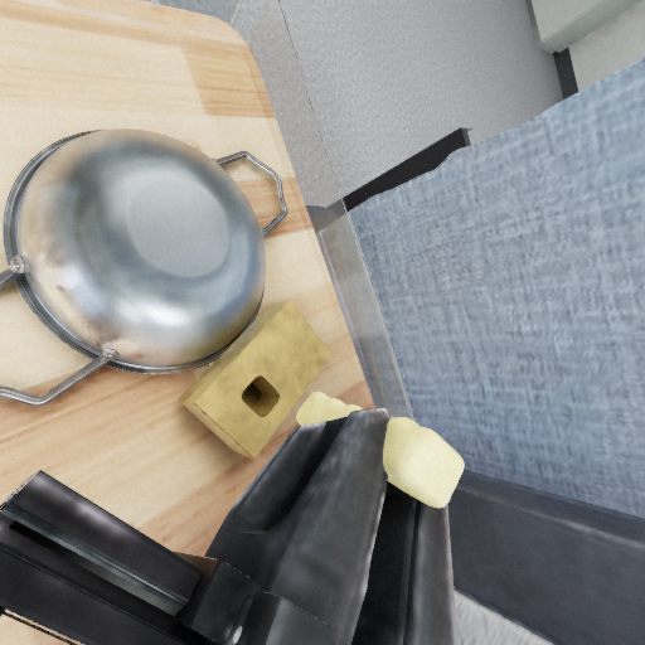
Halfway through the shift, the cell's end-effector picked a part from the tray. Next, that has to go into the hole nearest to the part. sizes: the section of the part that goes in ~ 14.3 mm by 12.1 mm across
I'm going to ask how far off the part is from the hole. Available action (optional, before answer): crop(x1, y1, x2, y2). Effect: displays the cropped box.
crop(190, 280, 480, 570)
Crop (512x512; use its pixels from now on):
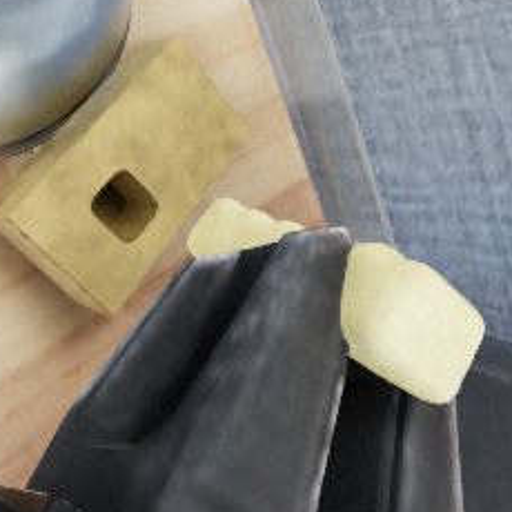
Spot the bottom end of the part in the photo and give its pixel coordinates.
(224,237)
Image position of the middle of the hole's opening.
(125,206)
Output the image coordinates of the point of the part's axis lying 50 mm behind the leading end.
(413,324)
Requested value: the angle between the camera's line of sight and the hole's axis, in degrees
28.4°
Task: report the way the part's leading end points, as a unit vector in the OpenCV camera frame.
[-0.43, 0.05, 0.90]
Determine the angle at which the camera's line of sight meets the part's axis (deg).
26.9°
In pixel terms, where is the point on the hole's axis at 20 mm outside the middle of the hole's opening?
(172,212)
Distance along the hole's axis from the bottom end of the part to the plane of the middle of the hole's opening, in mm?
36 mm
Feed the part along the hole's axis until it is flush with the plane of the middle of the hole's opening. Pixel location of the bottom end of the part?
(129,222)
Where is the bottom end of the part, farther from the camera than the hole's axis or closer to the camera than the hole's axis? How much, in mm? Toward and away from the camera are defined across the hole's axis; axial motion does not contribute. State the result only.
Farther, 2 mm
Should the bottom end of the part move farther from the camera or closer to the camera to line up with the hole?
Closer
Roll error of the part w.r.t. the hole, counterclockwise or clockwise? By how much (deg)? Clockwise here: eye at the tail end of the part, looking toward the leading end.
Counterclockwise, 7.9°
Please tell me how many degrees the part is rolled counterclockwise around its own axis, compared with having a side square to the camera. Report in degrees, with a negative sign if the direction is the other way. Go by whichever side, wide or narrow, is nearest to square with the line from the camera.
-11.1
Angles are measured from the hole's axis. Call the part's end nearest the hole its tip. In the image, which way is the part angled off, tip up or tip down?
Tip up
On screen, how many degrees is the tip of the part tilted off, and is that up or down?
6.4°, up
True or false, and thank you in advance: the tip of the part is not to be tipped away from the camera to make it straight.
True
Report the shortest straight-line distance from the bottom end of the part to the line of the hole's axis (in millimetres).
4 mm
